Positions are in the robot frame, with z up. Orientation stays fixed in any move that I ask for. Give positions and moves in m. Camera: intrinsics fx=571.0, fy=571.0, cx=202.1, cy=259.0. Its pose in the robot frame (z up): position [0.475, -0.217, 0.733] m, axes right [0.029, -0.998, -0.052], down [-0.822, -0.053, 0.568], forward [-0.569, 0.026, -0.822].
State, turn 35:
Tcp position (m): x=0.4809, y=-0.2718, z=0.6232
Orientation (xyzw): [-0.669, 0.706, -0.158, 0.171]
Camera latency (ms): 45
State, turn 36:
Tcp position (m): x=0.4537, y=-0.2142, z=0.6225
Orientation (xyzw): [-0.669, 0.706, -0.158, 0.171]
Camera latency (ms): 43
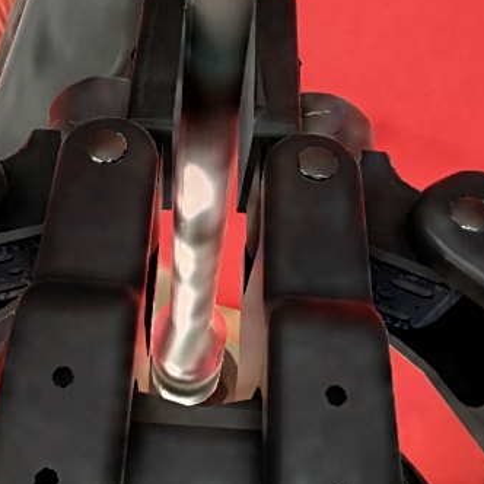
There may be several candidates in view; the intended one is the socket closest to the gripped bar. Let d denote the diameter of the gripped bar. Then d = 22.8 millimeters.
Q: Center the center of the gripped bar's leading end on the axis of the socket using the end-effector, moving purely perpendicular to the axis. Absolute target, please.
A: x=0.4535, y=-0.2158, z=0.6230
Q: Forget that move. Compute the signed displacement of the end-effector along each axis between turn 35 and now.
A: x=-0.0272, y=0.0576, z=-0.0007
